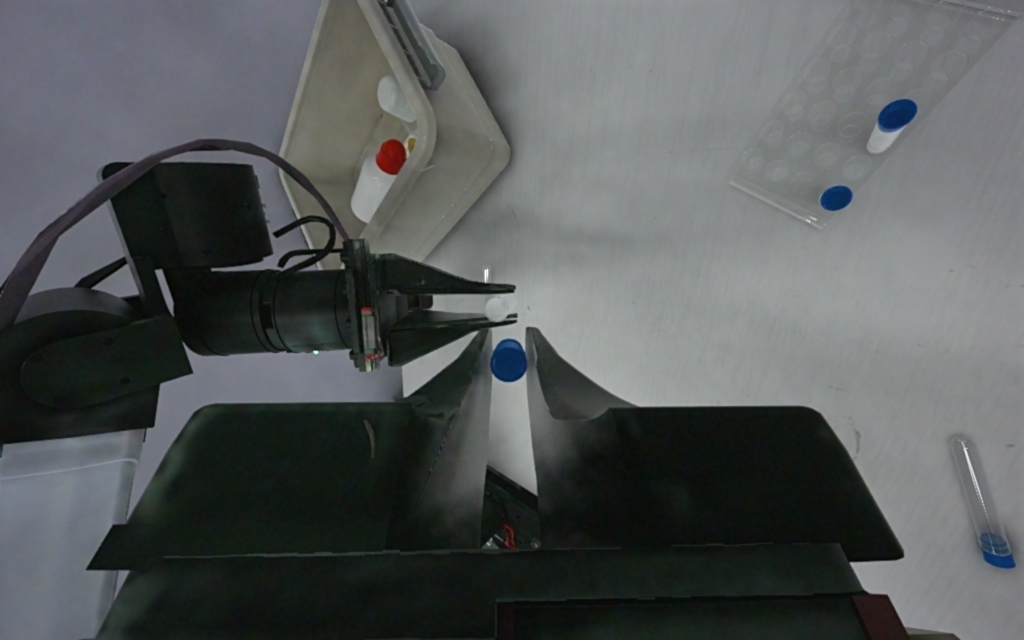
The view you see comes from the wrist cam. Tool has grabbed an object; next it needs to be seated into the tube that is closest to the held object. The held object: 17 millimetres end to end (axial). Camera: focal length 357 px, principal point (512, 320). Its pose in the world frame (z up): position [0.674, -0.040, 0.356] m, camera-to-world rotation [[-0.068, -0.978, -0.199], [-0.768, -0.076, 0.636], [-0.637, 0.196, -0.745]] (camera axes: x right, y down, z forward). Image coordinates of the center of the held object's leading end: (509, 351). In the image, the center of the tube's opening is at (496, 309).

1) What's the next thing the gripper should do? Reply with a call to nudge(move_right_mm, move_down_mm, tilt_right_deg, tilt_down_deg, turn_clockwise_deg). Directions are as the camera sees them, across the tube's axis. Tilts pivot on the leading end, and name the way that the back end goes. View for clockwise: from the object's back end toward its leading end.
nudge(-9.1, -13.7, -4, -6, 0)

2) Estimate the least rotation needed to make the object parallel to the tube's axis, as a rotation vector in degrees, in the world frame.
[-3, 5, 4]

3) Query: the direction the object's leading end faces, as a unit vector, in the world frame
[0.00, 0.63, -0.77]

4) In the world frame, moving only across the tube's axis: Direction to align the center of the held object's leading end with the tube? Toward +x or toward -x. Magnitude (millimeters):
14.1 mm +x

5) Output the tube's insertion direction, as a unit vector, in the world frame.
[-0.10, 0.58, -0.81]

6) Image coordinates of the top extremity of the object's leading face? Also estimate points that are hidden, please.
(509, 337)

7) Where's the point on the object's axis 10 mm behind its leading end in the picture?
(508, 358)

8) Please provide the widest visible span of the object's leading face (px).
28

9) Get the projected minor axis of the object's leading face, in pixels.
27

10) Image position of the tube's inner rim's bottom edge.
(496, 321)

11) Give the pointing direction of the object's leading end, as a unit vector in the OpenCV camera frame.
[0.01, -0.20, 0.98]

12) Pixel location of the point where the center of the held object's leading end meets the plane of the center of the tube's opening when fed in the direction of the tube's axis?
(515, 337)
